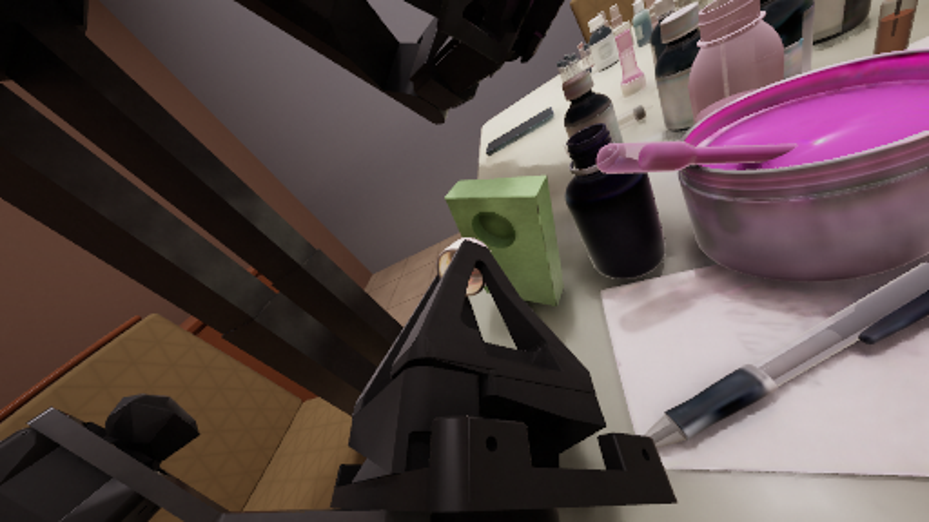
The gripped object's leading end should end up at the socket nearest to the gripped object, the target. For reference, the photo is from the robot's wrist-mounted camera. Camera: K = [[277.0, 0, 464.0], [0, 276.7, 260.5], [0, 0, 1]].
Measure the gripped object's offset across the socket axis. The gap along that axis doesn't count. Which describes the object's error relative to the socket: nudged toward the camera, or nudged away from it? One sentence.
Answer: It's nudged toward the camera.
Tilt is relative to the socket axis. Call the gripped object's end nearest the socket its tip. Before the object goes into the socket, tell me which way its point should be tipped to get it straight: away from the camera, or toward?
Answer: Toward
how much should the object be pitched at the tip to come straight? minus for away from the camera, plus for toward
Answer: +16°
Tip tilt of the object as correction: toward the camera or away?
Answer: As correction, the tip should be tilted 16° toward the camera.
